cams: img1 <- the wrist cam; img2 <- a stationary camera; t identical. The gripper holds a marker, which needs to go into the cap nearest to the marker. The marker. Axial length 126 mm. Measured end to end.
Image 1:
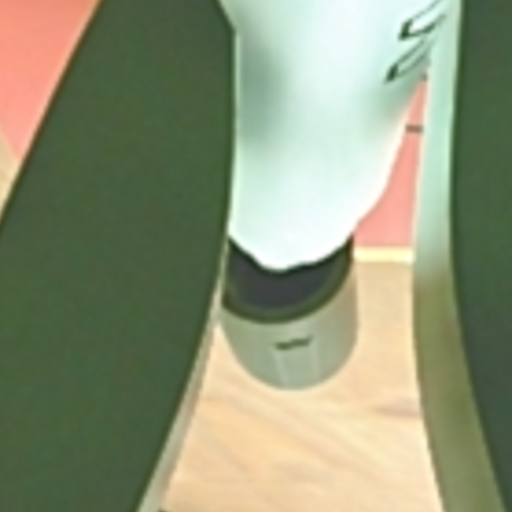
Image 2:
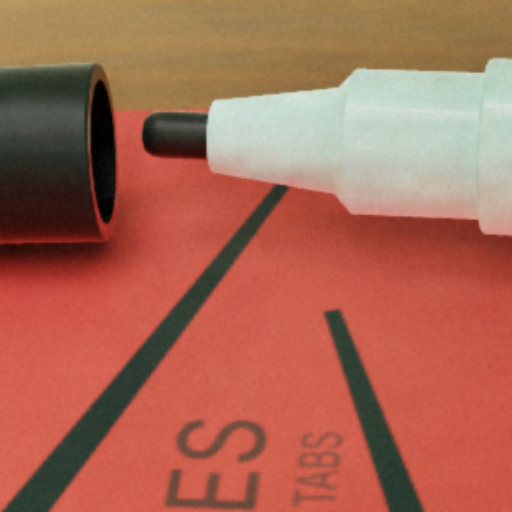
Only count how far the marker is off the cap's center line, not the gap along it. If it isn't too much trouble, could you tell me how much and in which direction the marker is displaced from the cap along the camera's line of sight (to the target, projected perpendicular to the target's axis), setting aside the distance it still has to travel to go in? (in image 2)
1.3 mm toward the camera

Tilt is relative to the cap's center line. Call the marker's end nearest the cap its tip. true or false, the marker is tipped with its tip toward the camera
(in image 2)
false

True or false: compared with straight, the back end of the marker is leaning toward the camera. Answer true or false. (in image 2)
true

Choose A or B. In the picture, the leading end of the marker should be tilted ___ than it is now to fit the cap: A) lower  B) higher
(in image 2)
A

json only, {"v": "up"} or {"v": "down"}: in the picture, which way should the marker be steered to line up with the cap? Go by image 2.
{"v": "down"}
